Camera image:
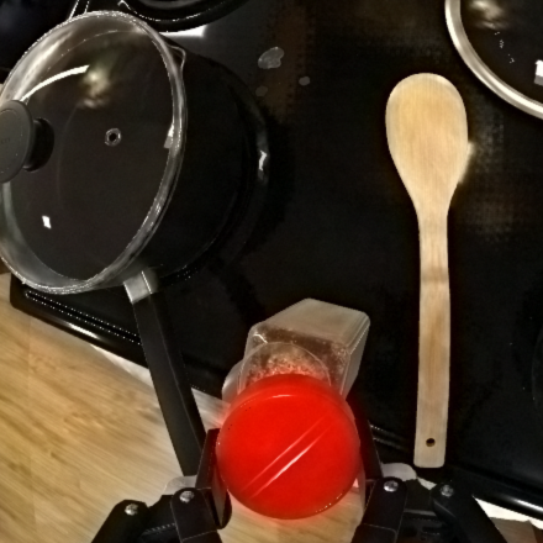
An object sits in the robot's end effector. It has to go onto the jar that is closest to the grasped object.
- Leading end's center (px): x=289, y=438
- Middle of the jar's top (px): x=269, y=405
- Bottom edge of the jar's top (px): x=270, y=452
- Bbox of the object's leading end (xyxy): [222, 373, 356, 496]
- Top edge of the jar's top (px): x=268, y=354
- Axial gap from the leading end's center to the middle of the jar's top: 25 mm
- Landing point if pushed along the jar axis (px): x=305, y=415
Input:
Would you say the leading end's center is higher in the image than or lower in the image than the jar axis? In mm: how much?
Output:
Lower, 3 mm
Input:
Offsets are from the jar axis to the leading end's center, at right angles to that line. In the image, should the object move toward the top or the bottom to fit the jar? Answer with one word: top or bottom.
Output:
top
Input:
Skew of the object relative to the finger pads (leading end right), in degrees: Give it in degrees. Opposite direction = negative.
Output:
1
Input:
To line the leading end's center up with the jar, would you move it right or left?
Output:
Left
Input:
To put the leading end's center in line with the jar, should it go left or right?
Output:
Left
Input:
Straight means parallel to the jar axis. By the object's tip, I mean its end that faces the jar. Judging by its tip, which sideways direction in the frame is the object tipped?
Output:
Left
